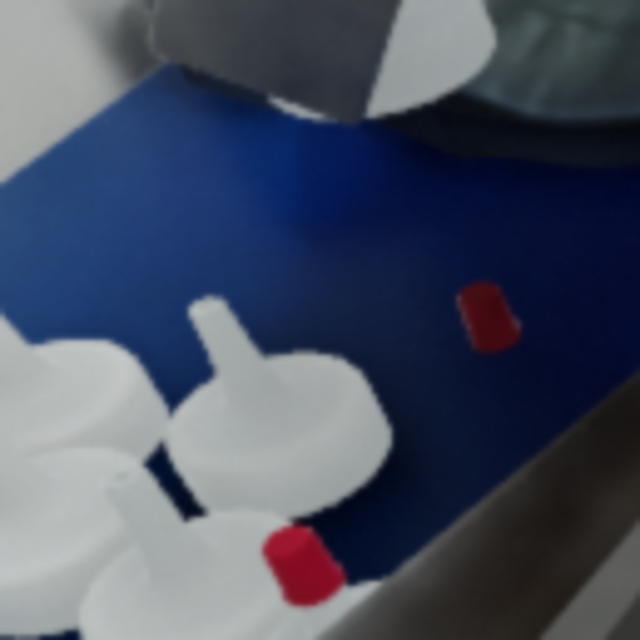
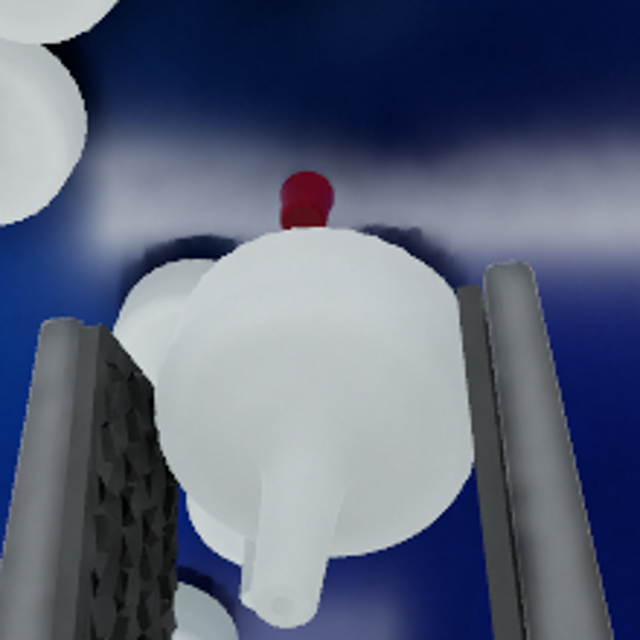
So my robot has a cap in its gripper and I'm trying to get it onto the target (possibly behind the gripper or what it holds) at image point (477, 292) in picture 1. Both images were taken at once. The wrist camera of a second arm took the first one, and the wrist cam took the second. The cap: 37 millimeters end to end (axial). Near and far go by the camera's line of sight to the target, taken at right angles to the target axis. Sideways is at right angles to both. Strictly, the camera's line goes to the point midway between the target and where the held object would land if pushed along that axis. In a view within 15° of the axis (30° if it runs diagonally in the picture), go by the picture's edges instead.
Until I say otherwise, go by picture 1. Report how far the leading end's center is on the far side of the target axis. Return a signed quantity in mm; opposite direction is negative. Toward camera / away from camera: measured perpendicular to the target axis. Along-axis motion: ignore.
+6
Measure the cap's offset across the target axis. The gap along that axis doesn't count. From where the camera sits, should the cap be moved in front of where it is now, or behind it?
in front
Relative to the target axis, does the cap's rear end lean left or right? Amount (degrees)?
2° left
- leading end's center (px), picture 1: (383, 61)
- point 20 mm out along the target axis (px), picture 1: (436, 196)
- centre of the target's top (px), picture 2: (302, 223)
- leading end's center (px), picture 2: (323, 362)
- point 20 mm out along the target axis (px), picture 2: (292, 291)
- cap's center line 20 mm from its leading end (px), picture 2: (305, 473)
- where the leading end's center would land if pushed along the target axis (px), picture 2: (338, 204)
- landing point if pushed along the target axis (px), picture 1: (472, 273)
